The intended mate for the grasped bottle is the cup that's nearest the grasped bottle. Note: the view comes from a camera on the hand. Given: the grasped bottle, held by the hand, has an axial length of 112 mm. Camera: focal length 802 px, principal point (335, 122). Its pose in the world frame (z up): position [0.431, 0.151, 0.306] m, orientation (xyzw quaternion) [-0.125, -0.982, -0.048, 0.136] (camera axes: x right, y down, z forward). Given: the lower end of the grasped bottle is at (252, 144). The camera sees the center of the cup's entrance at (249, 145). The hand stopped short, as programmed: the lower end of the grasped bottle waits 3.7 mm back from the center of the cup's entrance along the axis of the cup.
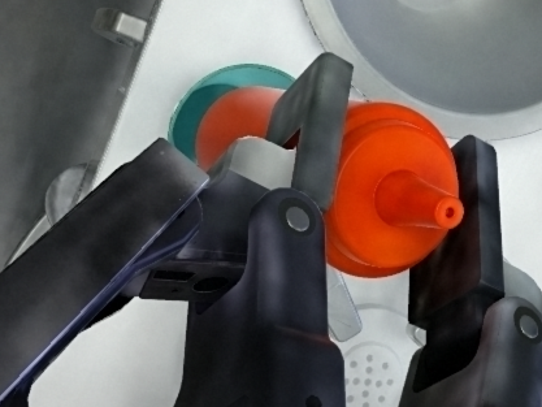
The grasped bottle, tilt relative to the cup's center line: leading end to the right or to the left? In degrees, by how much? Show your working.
Leading end at (252, 144)
50 mm back along its center line: (315, 167)
If it were straight, that would be at (291, 163)
The difference has a component of 24.4 px to the right
At about 4.11 px/mm, that's 24.4 / 4.11 = 5.9 mm
Its back end leans asin(5.9 / 50) = 7° that way, so its leading end points to the left
Answer: 7 degrees left

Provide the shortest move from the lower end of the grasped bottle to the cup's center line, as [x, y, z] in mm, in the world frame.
[0.4, 0.3, 0.0]

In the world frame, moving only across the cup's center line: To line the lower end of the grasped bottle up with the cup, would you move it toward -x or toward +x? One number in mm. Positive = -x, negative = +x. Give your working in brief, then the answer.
Move to the right ≈ -0.3 mm, along [-0.97, 0.24, 0.00]
Move toward the bottom of the picture ≈ 0.4 mm, along [0.24, 0.97, 0.00]
x: -0.3 × -0.97 + 0.4 × 0.24 = 0.4 mm
Answer: -0.4

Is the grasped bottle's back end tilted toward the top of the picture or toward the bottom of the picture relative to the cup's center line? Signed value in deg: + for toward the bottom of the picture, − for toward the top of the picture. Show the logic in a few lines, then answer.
Leading end at (252, 144)
50 mm back along its center line: (315, 167)
If it were straight, that would be at (291, 163)
The difference has a component of 4.9 px toward the bottom of the picture
At about 4.21 px/mm, that's 4.9 / 4.21 = 1.2 mm
Its back end leans asin(1.2 / 50) = 1° that way, so its leading end points toward the top of the picture
Answer: 1

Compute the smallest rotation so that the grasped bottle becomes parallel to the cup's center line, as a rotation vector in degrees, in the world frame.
[3, 6, 0]
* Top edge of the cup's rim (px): (249, 67)
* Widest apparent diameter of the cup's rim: 156 px
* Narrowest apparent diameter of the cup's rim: 151 px
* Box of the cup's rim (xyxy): [171, 67, 324, 221]
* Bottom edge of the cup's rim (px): (250, 222)
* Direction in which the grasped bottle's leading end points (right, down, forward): [-0.39, -0.08, 0.92]
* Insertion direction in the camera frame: [-0.28, -0.06, 0.96]
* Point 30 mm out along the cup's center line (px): (269, 155)
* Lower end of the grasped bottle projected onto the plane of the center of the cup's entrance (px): (250, 143)
